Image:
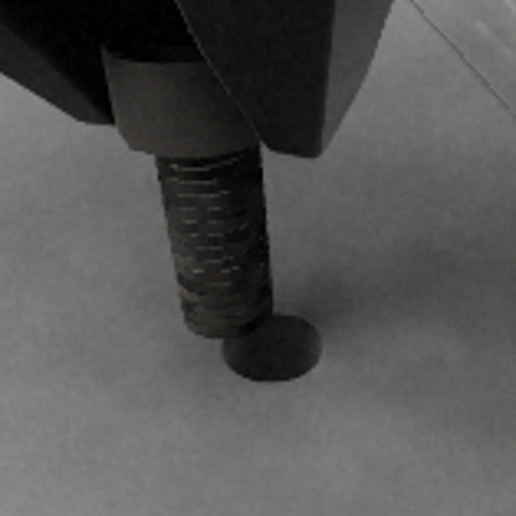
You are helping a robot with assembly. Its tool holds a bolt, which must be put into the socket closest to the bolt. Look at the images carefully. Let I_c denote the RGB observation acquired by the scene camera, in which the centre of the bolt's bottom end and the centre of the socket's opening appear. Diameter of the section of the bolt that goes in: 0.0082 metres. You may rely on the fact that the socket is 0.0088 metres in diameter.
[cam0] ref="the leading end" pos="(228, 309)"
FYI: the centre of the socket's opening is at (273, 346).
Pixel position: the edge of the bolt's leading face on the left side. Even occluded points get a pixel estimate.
(182, 314)

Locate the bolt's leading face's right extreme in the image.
(274, 304)

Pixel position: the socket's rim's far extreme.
(269, 313)

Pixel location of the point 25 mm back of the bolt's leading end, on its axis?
(196, 62)

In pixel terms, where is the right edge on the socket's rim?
(322, 342)

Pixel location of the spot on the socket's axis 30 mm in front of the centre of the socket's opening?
(254, 41)

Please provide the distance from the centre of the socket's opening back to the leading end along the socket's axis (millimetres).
2.6 mm

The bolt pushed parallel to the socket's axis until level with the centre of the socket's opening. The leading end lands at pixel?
(230, 330)

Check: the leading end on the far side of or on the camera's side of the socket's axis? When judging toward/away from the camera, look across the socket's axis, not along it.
Far side

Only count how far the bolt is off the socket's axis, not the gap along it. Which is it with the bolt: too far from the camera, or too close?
Too far from the camera, 2.6 mm.

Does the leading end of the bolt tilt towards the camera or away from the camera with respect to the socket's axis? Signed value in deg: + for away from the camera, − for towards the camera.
1

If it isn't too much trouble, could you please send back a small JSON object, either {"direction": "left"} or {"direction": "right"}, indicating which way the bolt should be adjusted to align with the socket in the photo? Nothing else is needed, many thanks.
{"direction": "right"}
